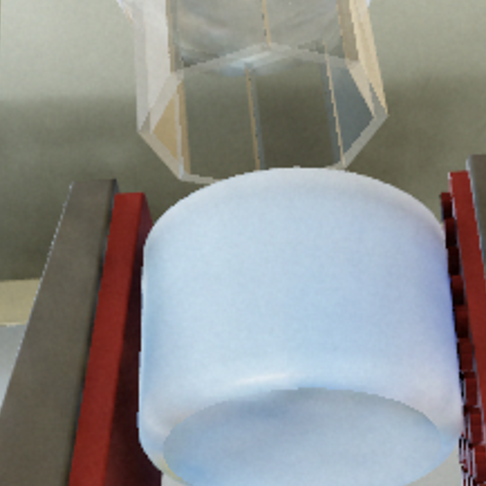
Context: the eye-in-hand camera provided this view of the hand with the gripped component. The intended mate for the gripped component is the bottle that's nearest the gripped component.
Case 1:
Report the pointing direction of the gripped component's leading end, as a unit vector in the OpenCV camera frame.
[-0.04, -0.82, 0.57]

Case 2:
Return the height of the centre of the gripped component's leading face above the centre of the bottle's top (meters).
0.0125 m

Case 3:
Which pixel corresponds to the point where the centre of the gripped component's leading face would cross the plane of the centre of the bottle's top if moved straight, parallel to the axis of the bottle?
(284, 158)

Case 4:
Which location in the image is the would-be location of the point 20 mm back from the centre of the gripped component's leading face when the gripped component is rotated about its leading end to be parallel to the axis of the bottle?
(316, 432)

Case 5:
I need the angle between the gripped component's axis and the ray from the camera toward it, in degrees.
56°

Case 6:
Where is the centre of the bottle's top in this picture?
(265, 125)

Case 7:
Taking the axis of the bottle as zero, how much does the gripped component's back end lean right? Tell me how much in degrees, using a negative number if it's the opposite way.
-4

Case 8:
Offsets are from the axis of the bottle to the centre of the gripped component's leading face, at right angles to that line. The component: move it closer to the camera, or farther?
Closer

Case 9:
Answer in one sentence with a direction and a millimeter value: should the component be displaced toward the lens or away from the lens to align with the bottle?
It should be displaced 6.5 mm toward the lens.

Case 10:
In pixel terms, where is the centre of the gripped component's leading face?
(295, 254)

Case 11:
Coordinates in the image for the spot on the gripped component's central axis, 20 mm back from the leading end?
(301, 427)

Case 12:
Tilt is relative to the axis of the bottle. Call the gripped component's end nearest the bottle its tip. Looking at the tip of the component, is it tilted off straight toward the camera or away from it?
Away

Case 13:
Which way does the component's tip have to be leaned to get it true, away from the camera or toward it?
Toward
